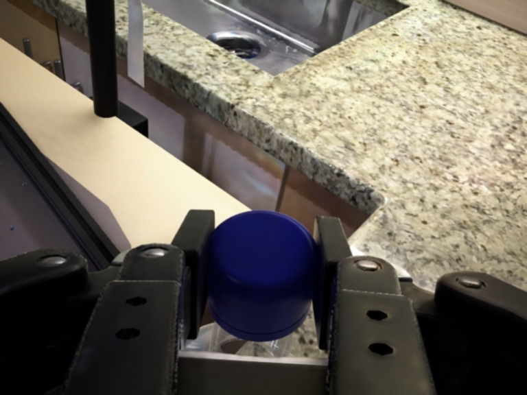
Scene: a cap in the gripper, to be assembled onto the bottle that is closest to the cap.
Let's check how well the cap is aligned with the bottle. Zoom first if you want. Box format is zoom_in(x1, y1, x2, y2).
zoom_in(150, 195, 350, 395)
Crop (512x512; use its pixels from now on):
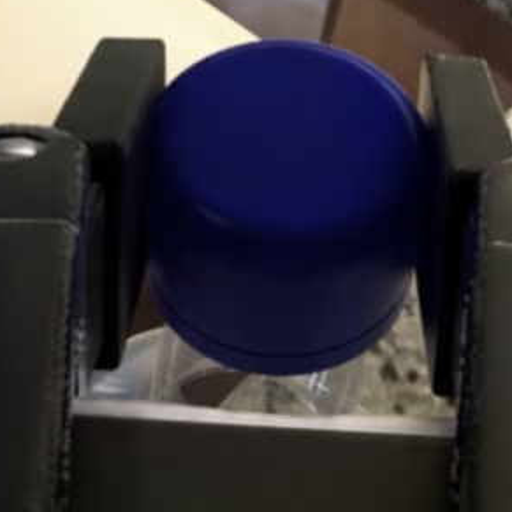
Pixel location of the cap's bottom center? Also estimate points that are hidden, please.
[279, 258]
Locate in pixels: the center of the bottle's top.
[262, 359]
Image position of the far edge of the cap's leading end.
[304, 158]
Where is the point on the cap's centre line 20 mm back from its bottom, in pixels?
[286, 144]
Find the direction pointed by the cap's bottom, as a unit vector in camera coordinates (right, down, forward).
[-0.04, 0.72, 0.69]
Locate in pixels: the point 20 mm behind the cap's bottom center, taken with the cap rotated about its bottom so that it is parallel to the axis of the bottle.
[307, 145]
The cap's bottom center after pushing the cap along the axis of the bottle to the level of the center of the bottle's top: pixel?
[259, 340]
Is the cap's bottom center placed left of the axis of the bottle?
yes
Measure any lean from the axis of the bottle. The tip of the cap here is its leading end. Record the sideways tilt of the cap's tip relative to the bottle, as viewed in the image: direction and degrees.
Right, 6°
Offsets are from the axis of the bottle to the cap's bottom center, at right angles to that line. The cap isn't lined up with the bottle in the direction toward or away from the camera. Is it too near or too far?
Too far
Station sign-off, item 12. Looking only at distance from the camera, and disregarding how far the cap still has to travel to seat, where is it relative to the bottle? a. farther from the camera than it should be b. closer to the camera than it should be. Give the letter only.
a
